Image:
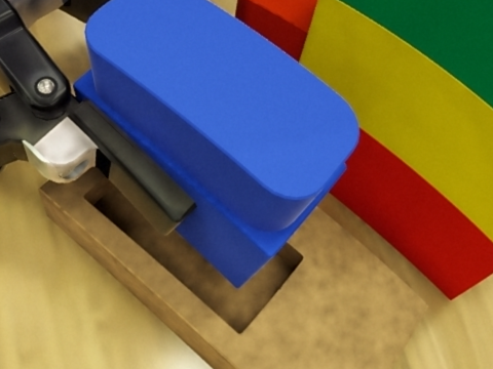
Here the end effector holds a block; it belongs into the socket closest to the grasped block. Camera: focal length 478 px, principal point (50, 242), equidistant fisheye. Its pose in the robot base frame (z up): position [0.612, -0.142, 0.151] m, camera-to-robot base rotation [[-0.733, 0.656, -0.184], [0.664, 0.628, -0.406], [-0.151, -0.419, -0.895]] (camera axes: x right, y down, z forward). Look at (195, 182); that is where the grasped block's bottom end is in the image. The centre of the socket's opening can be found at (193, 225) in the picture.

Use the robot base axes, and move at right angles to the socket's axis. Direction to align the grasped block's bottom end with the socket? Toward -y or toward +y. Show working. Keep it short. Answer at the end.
Move to the right ≈ 2.5 mm, along [-0.47, 0.88, 0.00]
Move away from the viewer ≈ -11.5 mm, along [-0.88, -0.47, 0.00]
y: 2.5 × 0.88 + -11.5 × -0.47 = 7.6 mm
Answer: +y

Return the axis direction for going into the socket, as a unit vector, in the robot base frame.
[0.00, 0.00, -1.00]

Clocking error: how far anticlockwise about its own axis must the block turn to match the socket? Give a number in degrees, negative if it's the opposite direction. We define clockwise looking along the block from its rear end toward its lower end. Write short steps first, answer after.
Across its lower end, its midline runs from (122, 120) to (271, 252)
Matched to the socket, that would run from (120, 121) to (273, 250)
So it's rolled about 1° clockwise
Answer: 1

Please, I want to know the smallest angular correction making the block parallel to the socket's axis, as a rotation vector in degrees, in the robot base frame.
[5, -8, 0]

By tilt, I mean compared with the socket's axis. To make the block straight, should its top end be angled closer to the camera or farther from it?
It should be angled farther from the camera.

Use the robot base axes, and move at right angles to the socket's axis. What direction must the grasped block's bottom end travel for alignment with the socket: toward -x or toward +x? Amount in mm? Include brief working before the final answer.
Move to the right ≈ 2.5 mm, along [-0.47, 0.88, 0.00]
Move away from the viewer ≈ -11.5 mm, along [-0.88, -0.47, 0.00]
x: 2.5 × -0.47 + -11.5 × -0.88 = 8.9 mm
Answer: 8.9 mm +x

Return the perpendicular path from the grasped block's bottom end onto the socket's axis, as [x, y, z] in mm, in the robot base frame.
[9.0, 7.7, 0.0]

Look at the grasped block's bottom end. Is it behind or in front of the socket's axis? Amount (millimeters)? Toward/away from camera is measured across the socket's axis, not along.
11.5 mm behind

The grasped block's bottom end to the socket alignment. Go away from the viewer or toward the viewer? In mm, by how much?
11.5 mm toward
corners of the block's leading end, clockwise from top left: (88, 151), (154, 91), (302, 217), (237, 290)
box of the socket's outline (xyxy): [82, 136, 304, 335]
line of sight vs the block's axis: 24 degrees
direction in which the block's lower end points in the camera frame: [0.19, 0.27, 0.95]
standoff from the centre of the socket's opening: 6.3 mm
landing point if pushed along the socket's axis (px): (193, 192)
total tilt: 9 degrees
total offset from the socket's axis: 11.8 mm
